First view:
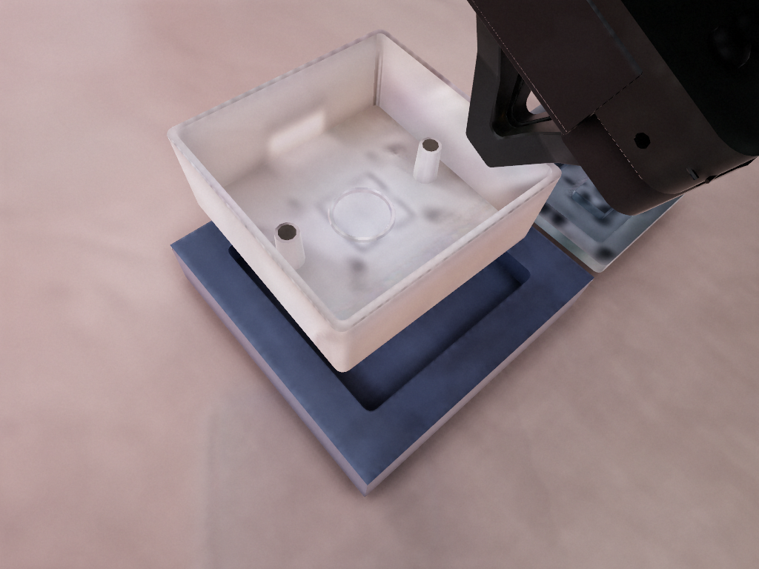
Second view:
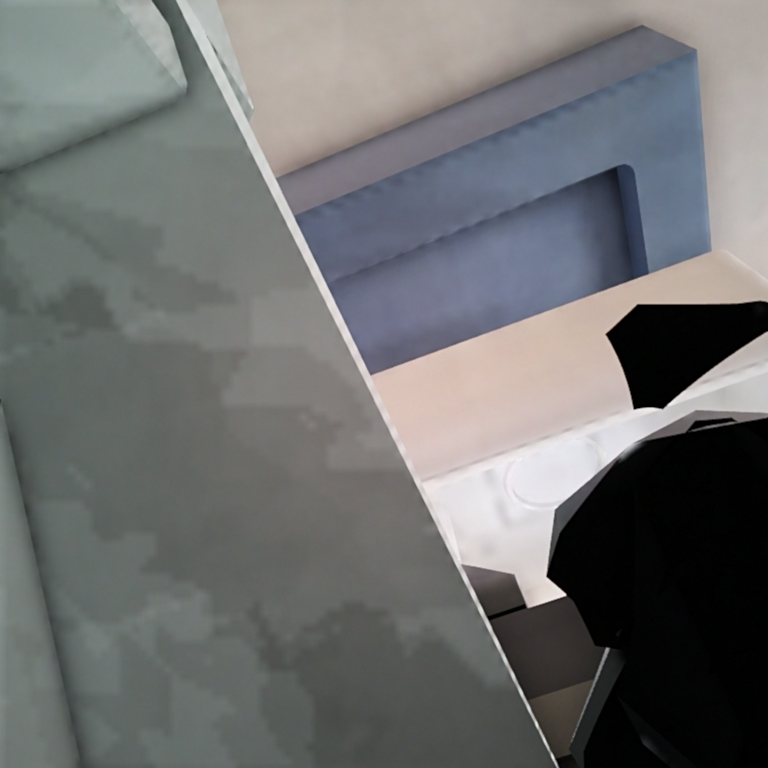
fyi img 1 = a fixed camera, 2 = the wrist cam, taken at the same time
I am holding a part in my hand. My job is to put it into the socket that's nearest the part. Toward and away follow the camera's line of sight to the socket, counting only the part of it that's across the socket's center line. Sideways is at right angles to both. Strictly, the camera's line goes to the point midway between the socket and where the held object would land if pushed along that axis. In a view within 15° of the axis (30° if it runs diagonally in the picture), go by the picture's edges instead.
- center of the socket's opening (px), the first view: (380, 262)
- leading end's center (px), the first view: (361, 217)
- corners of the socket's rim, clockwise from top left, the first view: (225, 249), (388, 148), (533, 274), (369, 414)
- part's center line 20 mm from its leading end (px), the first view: (363, 180)
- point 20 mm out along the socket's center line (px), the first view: (383, 232)
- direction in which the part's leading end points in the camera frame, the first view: [-0.05, 0.50, 0.87]
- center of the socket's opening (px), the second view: (488, 383)
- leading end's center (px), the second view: (551, 465)
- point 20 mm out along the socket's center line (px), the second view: (511, 434)
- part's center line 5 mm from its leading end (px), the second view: (559, 481)
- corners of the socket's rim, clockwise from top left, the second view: (254, 310), (632, 159), (672, 439), (386, 541)
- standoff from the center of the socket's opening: 28.1 mm
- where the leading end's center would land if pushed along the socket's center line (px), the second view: (516, 391)
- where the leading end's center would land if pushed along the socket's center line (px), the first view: (359, 260)
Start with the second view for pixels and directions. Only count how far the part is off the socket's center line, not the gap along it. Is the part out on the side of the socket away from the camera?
Yes
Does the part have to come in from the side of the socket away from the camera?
Yes
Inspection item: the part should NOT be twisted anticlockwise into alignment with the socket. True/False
False
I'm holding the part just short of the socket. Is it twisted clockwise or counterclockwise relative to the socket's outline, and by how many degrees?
Clockwise, 2 degrees.
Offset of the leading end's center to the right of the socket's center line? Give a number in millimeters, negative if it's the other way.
5.4
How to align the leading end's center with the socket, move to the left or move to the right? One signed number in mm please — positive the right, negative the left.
-5.4
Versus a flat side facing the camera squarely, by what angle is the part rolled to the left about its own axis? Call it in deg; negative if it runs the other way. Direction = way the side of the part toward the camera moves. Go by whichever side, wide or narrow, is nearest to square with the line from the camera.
-8
